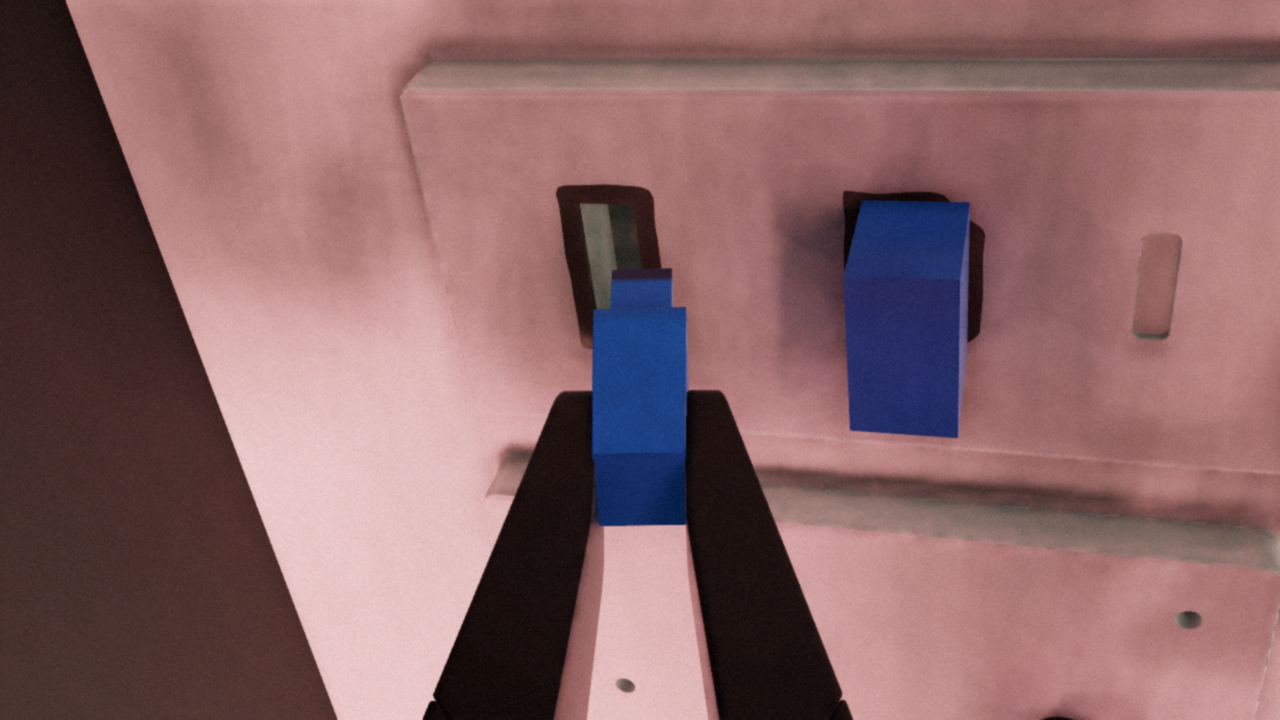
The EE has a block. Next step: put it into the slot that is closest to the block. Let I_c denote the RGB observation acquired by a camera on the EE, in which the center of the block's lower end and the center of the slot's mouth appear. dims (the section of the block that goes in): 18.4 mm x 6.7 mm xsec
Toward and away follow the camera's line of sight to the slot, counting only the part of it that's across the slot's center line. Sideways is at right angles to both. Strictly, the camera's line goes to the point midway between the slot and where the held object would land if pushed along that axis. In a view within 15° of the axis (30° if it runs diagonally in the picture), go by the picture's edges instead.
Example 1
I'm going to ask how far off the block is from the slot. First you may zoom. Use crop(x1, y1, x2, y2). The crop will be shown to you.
crop(370, 150, 930, 710)
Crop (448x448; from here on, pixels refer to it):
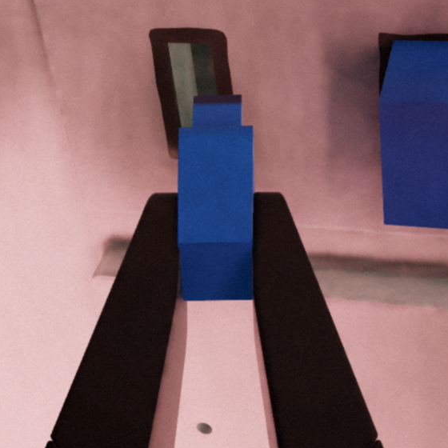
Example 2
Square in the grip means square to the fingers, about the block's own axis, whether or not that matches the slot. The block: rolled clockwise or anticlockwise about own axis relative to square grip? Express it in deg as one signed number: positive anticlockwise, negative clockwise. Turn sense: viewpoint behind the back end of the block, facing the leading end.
1
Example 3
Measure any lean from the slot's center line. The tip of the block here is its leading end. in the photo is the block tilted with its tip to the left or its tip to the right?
left
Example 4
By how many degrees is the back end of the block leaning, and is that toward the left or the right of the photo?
13°, toward the right.
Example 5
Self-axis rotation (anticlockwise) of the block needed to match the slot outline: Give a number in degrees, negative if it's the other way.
4
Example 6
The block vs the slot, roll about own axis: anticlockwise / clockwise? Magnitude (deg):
4° clockwise
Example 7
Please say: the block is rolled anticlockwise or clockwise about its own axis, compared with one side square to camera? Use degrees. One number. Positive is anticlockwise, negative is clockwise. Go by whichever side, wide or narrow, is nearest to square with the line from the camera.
4
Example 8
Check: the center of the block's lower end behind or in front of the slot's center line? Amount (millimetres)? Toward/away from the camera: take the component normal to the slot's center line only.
5.9 mm in front
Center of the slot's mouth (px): (196, 96)
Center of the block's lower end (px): (220, 149)
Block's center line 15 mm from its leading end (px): (218, 216)
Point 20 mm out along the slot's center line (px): (157, 170)
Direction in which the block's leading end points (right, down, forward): [0.02, -0.60, 0.80]
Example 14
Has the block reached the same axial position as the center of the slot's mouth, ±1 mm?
No
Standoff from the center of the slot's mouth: 16.6 mm
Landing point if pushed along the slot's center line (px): (248, 88)
